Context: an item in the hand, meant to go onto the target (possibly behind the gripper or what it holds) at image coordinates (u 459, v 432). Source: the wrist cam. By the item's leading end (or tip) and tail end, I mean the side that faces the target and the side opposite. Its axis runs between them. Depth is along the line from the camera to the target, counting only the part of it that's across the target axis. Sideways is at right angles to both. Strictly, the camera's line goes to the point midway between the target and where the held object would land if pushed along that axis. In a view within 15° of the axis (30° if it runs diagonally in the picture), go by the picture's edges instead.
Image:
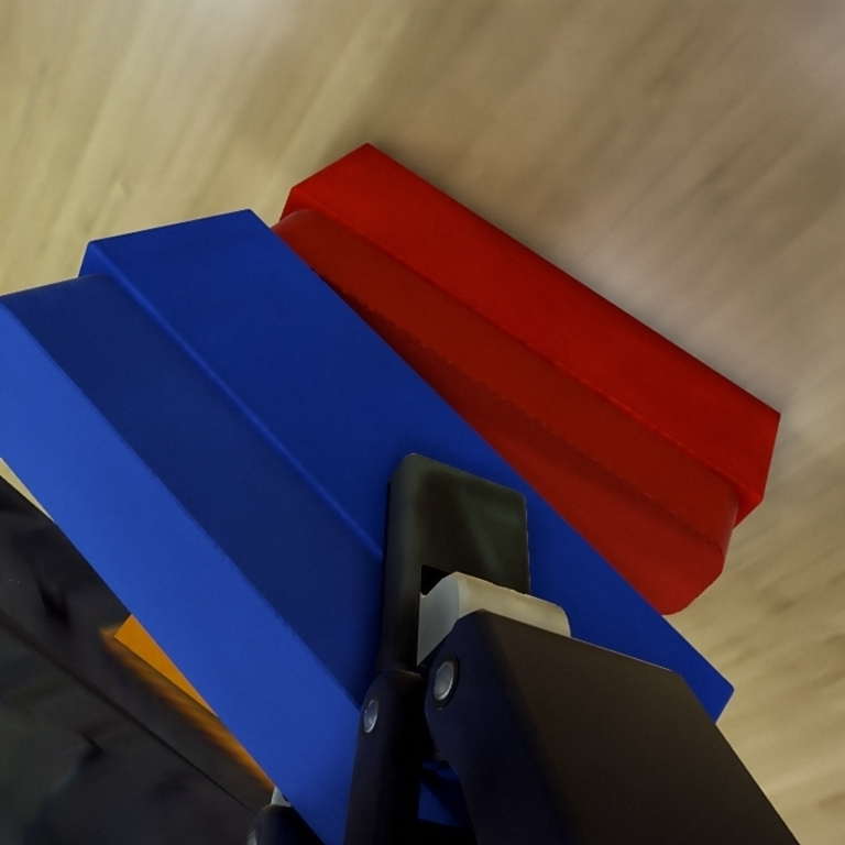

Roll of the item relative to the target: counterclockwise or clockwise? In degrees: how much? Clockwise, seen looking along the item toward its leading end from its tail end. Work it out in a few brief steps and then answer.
Across its leading end, its midline runs from (223, 265) to (679, 731)
Matched to the target, that would run from (219, 276) to (689, 723)
So it's rolled about 3° clockwise
So: Clockwise, 3°
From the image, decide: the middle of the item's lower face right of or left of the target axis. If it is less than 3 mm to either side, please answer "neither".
neither
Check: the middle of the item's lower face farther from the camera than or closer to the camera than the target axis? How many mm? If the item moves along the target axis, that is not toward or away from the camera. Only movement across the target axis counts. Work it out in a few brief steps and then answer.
Leading end at (433, 479), target at (459, 432)
Gap along the axis ≈ 23.8 mm
Pushed straight on, it lands at (477, 418)
Its miss has a component of 21.7 px closer to the camera
Scale that way ≈ 3.67 px/mm
Offset = 21.7 / 3.67 = 5.9 mm
So: Closer, 5.9 mm
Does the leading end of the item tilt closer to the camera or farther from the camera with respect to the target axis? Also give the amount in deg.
Farther, 2°
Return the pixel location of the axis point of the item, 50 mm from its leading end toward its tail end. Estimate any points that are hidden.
(248, 600)
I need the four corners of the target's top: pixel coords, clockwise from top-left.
(245, 223), (743, 557), (663, 631), (211, 322)
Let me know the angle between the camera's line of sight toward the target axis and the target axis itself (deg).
39°
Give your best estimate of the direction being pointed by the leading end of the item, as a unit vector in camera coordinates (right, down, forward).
[0.57, -0.32, 0.76]
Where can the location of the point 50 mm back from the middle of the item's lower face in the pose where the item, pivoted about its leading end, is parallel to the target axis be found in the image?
(302, 660)
